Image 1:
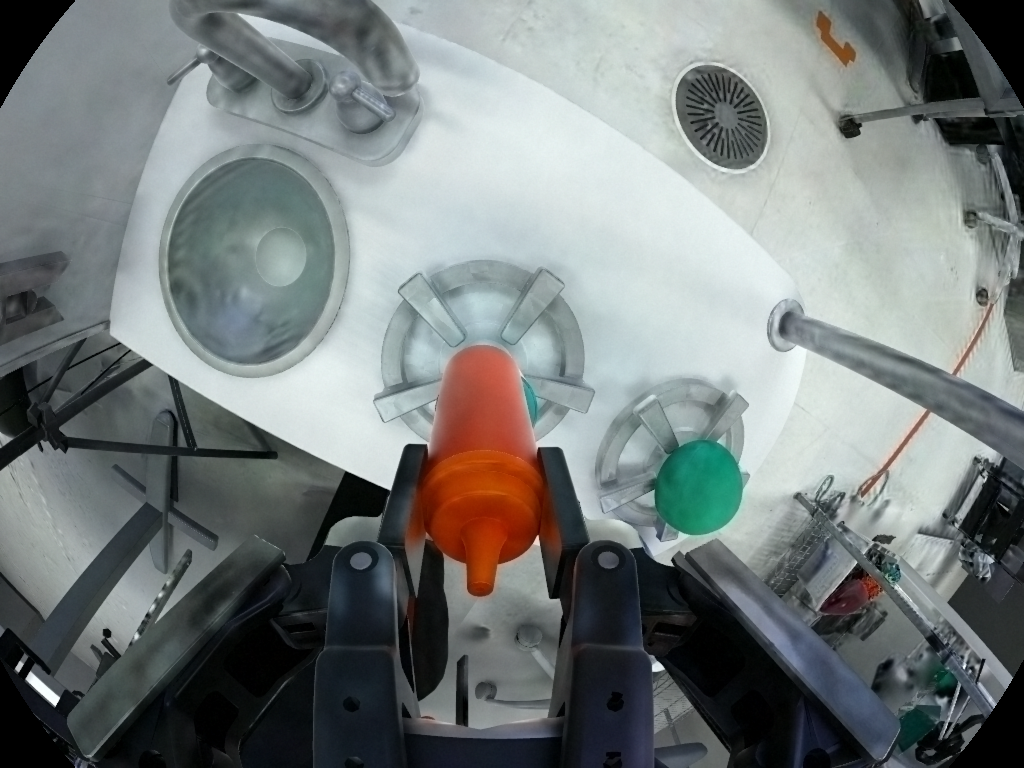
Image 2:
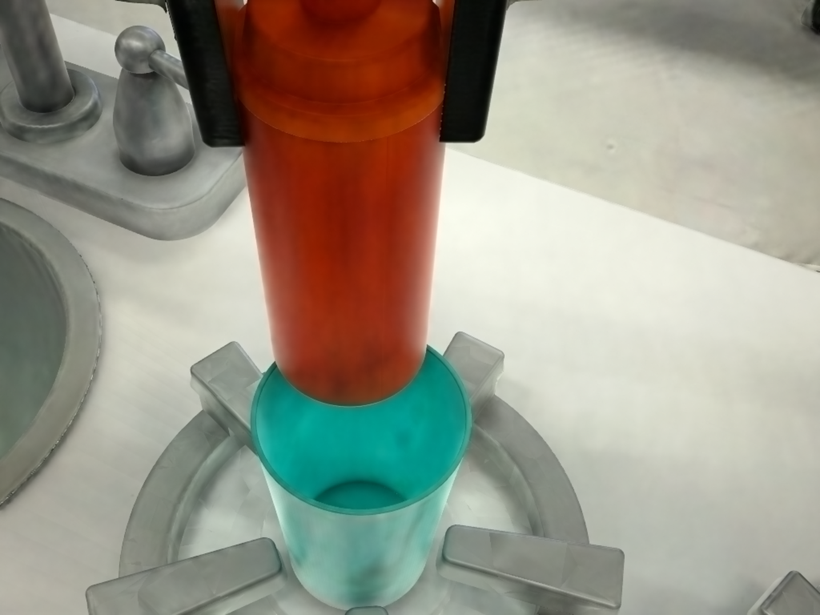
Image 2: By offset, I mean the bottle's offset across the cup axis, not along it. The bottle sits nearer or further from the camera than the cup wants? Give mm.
Further, 17 mm.
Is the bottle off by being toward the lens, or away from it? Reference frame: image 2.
Away from the lens, 17 mm.
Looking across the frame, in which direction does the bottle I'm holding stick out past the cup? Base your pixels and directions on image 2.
To the left.
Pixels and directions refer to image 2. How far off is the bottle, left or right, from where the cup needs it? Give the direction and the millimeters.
3 mm left
